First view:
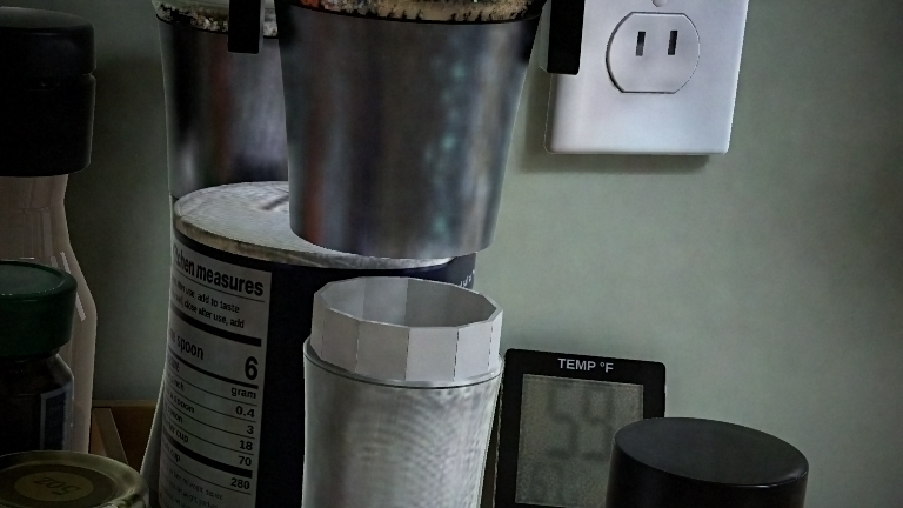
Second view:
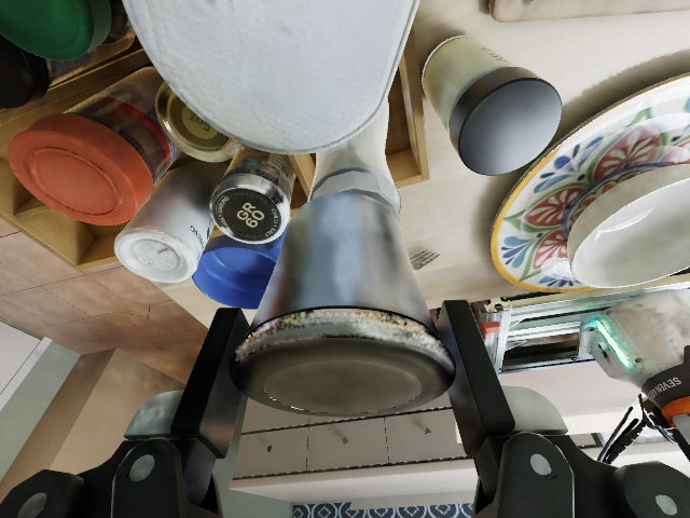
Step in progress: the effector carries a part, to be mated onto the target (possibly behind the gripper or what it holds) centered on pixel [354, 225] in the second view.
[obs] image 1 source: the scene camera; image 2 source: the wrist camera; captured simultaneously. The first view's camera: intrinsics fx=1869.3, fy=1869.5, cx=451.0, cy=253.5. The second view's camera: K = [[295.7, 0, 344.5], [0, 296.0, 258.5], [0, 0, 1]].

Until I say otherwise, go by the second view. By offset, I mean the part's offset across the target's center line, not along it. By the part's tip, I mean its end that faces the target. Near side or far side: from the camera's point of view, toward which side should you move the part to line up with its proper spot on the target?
Far side

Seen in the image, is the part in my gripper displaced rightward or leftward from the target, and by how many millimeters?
Leftward, 5.1 mm

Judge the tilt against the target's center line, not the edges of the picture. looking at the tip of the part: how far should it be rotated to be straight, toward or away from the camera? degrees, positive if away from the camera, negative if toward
+2°

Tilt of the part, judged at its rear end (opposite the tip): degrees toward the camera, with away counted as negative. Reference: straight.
-2°

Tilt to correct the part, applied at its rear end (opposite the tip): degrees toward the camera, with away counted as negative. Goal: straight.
2°
